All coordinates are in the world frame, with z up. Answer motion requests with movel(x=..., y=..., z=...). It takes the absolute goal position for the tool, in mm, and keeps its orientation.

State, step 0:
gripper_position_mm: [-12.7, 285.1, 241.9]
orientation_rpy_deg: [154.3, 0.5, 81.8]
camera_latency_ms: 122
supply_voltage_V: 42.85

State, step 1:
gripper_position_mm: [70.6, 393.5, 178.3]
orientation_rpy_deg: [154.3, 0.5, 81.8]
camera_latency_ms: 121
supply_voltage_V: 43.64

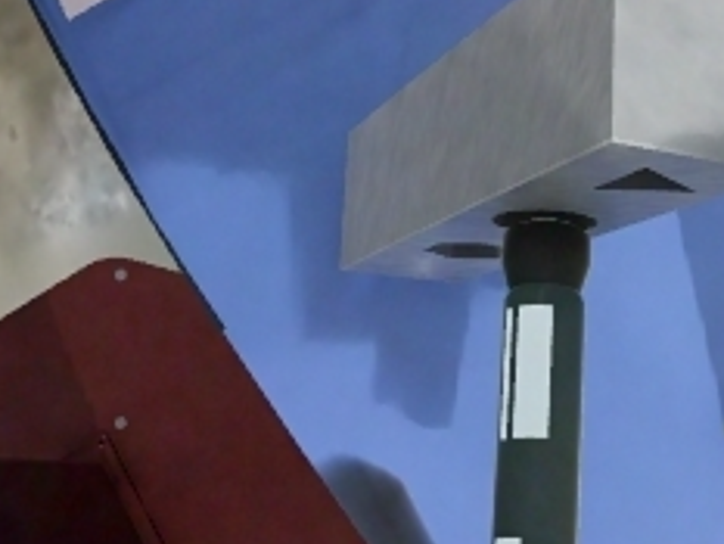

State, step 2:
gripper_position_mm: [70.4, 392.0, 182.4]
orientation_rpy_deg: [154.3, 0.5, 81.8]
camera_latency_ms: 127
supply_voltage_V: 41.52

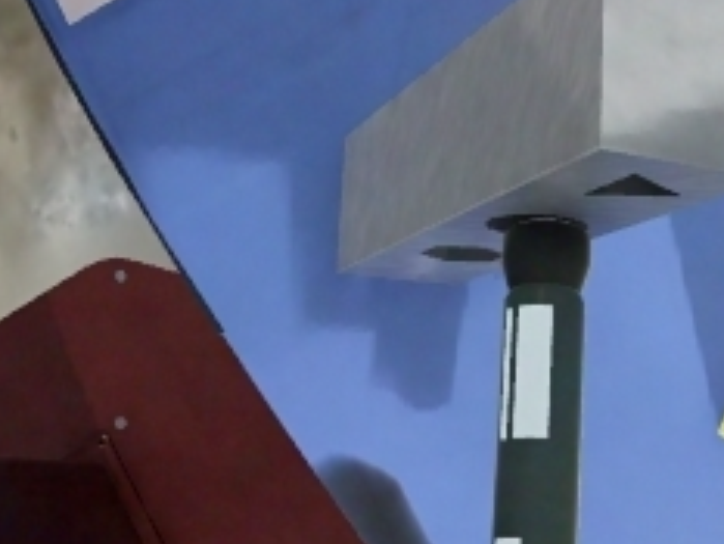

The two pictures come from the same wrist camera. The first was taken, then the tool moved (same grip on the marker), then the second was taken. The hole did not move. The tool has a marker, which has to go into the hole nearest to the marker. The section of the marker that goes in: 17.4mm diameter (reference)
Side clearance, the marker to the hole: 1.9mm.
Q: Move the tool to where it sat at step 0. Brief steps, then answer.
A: Now at [70.4, 392.0, 182.4]
Move by [-83.1, -106.9, 59.5]
x: 70.4 - 83.1 = -12.7
y: 392.0 - 106.9 = 285.1
z: 182.4 + 59.5 = 241.9
So: movel(x=-12.7, y=285.1, z=241.9)
